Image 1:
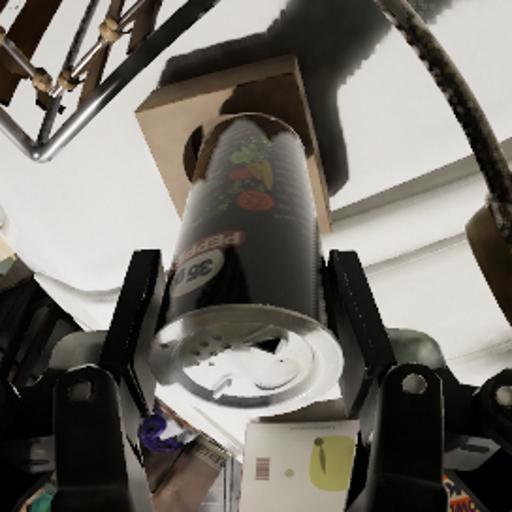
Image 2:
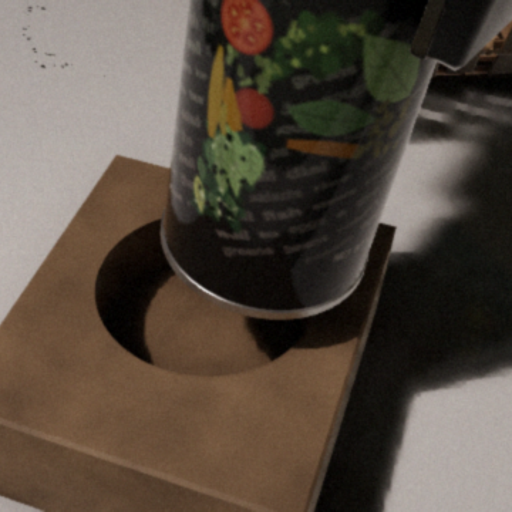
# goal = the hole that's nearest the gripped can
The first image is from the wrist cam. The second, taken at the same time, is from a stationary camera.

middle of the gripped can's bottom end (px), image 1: [251, 162]
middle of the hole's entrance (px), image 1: [235, 164]
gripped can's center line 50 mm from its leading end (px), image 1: [249, 245]
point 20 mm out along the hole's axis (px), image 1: [229, 190]
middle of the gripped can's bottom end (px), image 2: [263, 240]
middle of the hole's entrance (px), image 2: [205, 287]
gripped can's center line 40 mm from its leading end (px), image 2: [303, 70]
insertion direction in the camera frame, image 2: [-0.03, 0.70, 0.71]
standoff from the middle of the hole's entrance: 11.7 mm
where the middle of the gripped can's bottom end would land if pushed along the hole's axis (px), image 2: [259, 281]
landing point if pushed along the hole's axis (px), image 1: [254, 147]
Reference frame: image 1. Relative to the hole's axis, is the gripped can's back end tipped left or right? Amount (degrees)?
right, 4.3 degrees
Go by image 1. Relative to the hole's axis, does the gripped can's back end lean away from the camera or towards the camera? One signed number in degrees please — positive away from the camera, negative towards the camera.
-2.6
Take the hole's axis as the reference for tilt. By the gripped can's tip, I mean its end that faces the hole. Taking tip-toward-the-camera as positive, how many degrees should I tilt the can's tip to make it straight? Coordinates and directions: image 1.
2.6 degrees
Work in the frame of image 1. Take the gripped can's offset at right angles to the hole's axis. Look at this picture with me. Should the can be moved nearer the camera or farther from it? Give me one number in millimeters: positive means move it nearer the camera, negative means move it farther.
-9.4 mm
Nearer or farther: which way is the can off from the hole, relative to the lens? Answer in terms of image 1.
Nearer
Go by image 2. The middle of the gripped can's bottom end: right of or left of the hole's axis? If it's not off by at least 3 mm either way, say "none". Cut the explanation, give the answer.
right
